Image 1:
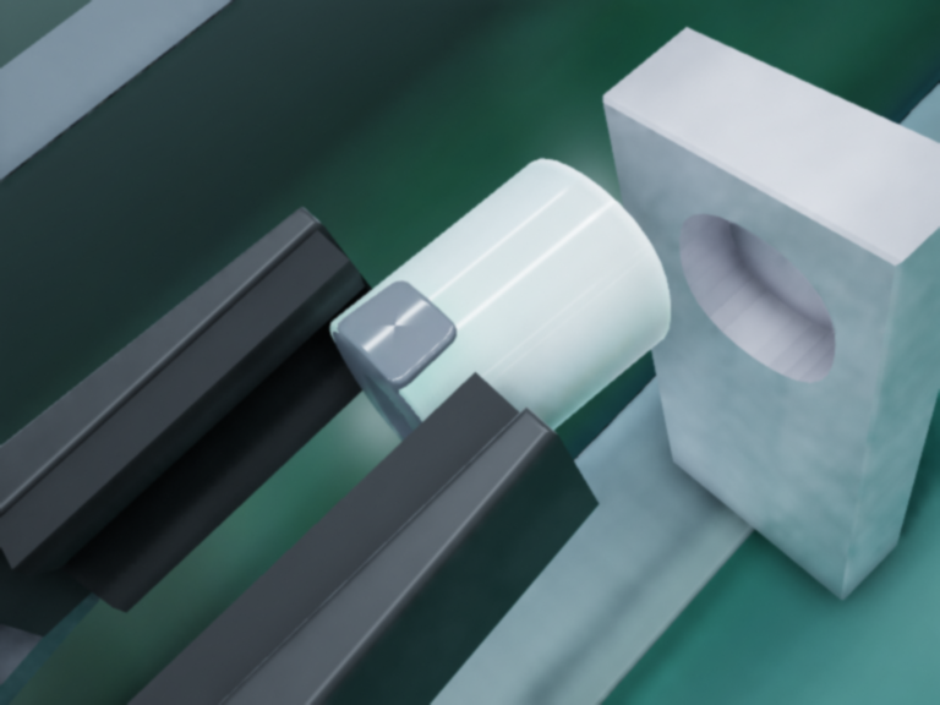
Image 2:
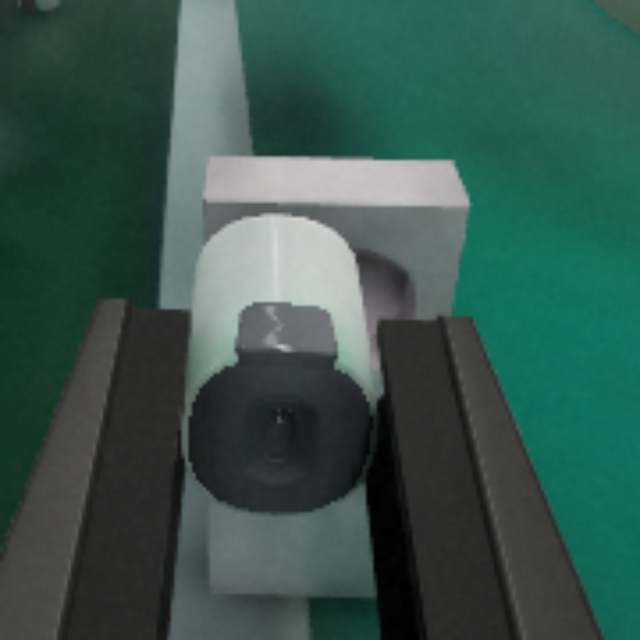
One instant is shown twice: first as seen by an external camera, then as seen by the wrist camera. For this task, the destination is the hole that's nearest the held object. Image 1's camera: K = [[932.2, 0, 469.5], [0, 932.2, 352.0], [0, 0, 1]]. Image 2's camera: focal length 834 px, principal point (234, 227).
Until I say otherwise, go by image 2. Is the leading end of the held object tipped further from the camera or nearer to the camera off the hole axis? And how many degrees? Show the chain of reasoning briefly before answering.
If it were straight, the held object would be seen about 36° from end-on
It's seen about 33° from end-on
Its back end leans 36 - 33 = 3° nearer to the camera, so its leading end points further from the camera
Final answer: 3° further

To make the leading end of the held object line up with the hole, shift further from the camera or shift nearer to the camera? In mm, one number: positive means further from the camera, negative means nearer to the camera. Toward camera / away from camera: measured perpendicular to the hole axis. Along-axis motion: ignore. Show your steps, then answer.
Image 2: leading end at (275, 293), hole at (341, 315)
Image 1: leading end at (596, 252), hole at (752, 300)
Let g be the gap along the axis, d the offset away from image 2's camera, and s the offset to the right in image 2
s ≈ -11.4 mm
In image 2 it looks -4.9 mm out along the axis: 0.61 g + 0.79 d + 0.05 s = -4.9
In image 1 it looks 10.0 mm out along the axis: 0.9 g + 0.36 d - 0.24 s = 10.0
Solving: g = 14.9 mm, d = -16.9 mm
Final answer: +16.9

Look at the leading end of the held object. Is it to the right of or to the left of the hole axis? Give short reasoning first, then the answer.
Leading end at (275, 293), hole at (341, 315)
Gap along the axis ≈ 15.0 mm
Pushed straight in, it lands at (274, 245)
Its miss has a component of 61.3 px to the left
Scale that way ≈ 5.36 px/mm
Offset = 61.3 / 5.36 = 11.4 mm
Final answer: Left

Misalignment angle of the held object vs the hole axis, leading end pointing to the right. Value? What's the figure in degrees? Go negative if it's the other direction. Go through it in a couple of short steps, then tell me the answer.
Leading end at (275, 293)
30 mm back along its center line: (278, 414)
If it were straight, that would be at (277, 421)
The difference has a component of 1.7 px to the right
At about 7.34 px/mm, that's 1.7 / 7.34 = 0.2 mm
Its back end leans asin(0.2 / 30) = 0° that way
Final answer: 0
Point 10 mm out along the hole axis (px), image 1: (704, 345)
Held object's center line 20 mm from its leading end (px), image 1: (486, 343)
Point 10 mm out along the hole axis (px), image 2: (345, 348)
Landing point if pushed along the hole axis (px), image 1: (674, 185)

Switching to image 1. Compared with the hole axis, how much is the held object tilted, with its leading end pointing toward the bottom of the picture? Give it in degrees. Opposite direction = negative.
+1

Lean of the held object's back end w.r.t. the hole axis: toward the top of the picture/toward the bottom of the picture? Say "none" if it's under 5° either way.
none
